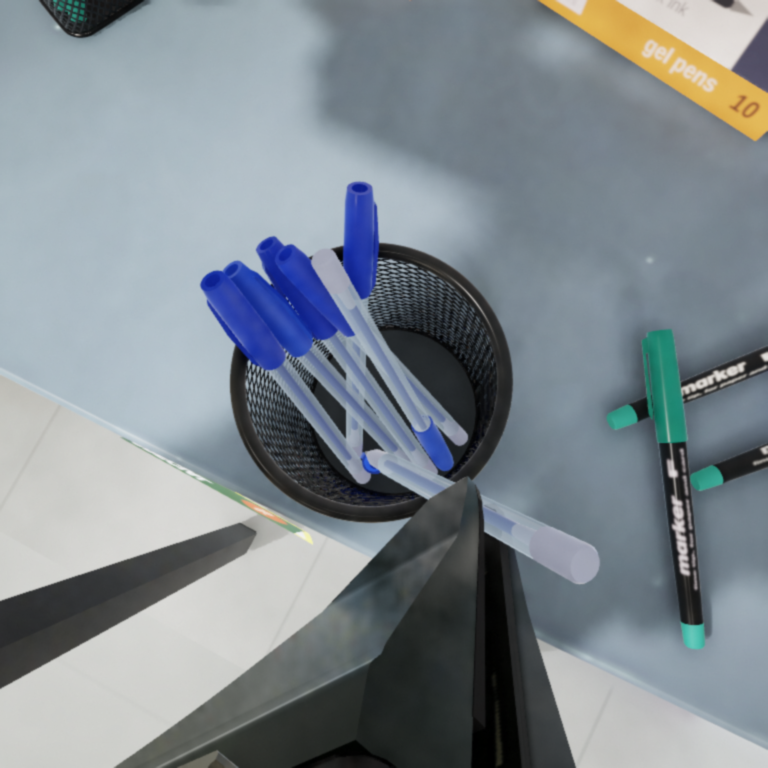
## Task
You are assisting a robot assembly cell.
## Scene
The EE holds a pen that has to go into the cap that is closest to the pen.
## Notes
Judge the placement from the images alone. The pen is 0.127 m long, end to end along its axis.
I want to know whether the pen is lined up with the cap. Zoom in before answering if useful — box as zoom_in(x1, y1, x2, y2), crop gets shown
zoom_in(320, 410, 420, 510)
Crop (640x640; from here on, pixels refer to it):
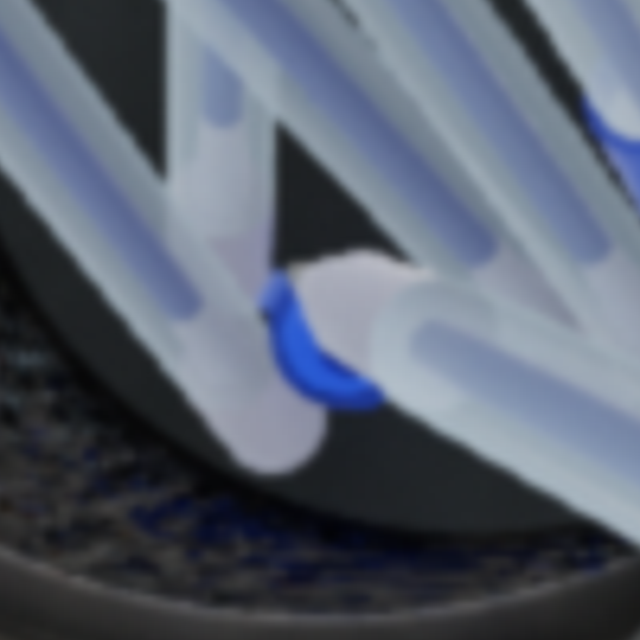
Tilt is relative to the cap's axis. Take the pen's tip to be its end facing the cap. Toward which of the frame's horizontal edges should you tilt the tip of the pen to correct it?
Toward the bottom edge
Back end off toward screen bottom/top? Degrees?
Toward screen bottom, 10.8°
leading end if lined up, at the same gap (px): [335, 330]
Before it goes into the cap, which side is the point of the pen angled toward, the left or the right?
It's angled toward the left.
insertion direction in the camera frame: [0.01, 0.15, 0.99]
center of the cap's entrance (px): [343, 333]
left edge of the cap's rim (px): [283, 333]
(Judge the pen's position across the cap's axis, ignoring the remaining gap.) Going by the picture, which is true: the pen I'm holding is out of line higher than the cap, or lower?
higher
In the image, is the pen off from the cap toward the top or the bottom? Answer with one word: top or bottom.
top
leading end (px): [290, 271]
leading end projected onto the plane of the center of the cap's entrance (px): [299, 278]
